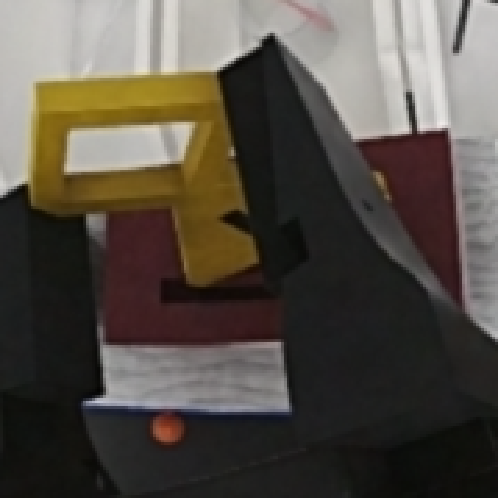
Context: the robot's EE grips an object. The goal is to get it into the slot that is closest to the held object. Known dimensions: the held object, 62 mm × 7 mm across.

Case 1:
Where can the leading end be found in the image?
[290, 236]
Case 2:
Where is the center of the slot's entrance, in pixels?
[260, 286]
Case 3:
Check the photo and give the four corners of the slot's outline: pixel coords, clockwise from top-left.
[160, 278], [369, 264], [370, 292], [160, 303]
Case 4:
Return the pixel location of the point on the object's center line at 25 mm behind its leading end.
[246, 213]
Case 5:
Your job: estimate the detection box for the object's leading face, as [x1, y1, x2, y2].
[197, 179, 393, 288]
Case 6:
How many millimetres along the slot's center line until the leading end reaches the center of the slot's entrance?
4.6 mm
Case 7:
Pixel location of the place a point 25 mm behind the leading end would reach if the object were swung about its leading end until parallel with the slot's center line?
[260, 221]
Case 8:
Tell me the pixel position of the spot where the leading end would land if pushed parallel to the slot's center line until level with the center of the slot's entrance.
[294, 239]
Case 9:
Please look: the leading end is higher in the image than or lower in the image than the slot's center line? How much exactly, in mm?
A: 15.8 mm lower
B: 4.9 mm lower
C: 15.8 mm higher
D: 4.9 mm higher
C
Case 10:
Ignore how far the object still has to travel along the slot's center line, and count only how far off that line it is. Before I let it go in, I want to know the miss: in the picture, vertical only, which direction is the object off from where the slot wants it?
Up
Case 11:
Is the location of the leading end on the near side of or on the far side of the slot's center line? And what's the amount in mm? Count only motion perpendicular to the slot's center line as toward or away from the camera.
4.3 mm to the near side
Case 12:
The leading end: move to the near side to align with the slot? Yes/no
No
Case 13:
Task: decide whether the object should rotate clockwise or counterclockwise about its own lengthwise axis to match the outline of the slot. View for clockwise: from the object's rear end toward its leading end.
Clockwise
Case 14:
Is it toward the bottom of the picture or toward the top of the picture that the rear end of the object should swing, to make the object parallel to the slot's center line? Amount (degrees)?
1° down
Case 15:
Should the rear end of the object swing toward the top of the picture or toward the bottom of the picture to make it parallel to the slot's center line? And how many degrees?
1° down
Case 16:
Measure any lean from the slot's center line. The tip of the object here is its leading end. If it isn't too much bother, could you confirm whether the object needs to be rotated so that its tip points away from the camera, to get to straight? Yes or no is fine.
Yes
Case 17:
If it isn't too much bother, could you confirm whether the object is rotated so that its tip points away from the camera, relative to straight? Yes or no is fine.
No
